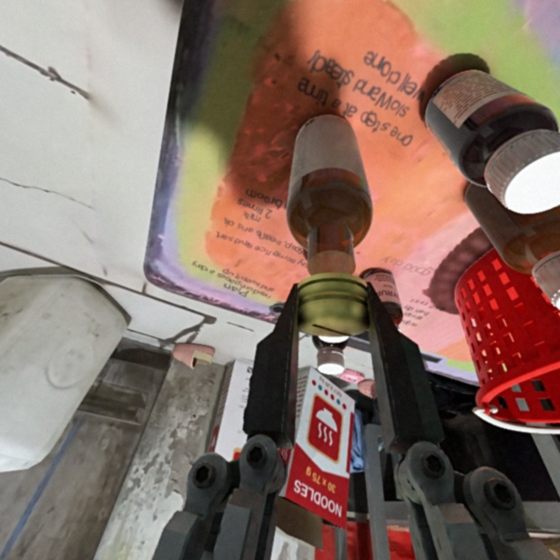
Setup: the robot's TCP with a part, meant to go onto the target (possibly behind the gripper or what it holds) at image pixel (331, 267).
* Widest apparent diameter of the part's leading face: 70 px
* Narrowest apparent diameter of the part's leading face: 28 px
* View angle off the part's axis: 66°
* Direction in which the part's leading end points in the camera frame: [0.04, -0.86, 0.51]
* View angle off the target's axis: 48°
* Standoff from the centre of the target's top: 9.9 mm
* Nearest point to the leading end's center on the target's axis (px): (332, 284)
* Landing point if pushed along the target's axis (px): (330, 270)
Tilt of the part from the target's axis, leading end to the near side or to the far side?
Near side
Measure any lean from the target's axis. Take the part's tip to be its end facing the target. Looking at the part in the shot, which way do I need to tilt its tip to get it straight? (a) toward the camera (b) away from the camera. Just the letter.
b
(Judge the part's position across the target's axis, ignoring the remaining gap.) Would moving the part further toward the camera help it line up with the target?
Yes
